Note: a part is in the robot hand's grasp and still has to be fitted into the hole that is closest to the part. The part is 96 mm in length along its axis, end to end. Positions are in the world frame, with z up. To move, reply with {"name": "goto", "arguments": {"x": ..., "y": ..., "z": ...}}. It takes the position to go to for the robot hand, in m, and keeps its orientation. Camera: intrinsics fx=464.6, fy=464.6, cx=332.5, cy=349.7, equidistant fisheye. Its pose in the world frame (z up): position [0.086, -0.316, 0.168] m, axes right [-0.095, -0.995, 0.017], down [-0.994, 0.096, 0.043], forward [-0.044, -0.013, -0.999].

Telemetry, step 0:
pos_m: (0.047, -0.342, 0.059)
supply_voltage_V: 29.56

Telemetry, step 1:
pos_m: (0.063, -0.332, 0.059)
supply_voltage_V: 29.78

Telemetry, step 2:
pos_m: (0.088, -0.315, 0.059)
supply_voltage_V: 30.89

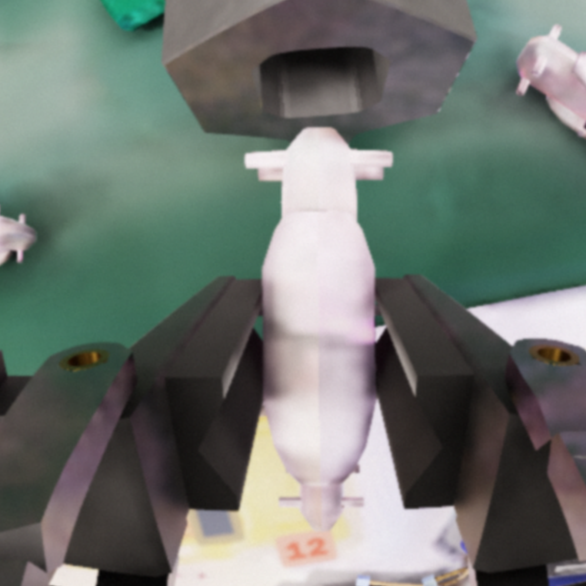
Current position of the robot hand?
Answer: (0.088, -0.315, 0.059)
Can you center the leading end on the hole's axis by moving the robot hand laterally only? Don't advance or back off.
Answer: {"name": "goto", "arguments": {"x": 0.088, "y": -0.317, "z": 0.055}}
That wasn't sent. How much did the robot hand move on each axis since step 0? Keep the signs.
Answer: (0.041, 0.027, 0.000)
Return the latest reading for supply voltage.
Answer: 30.89 V
